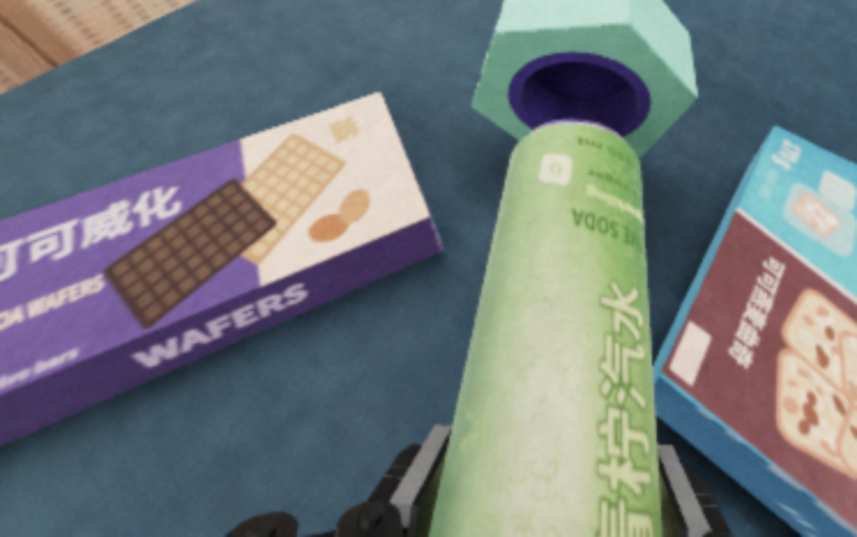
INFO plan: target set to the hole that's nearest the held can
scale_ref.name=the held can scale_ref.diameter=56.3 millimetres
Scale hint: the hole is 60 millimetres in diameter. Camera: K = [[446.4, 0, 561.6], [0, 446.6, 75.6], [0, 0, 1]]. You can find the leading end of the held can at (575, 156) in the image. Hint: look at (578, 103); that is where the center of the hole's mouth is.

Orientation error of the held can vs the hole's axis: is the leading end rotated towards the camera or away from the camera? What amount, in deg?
6 deg away
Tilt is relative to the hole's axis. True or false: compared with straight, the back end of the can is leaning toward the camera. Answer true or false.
true
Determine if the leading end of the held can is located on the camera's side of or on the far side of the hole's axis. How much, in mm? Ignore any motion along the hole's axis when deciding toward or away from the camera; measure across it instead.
6.7 mm to the camera's side
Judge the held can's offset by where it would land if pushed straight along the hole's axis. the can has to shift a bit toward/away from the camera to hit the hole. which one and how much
away, 6.7 mm
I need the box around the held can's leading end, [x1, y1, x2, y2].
[519, 117, 632, 189]
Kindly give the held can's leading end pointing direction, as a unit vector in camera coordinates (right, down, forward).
[0.08, -0.65, 0.75]
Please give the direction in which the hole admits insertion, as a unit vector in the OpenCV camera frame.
[0.10, -0.73, 0.67]
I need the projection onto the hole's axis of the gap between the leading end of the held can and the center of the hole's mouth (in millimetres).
36.1
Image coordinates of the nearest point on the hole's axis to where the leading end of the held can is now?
(572, 164)
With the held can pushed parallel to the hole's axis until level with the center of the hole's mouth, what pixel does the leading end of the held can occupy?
(581, 94)
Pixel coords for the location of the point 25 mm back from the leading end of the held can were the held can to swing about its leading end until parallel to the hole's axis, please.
(570, 208)
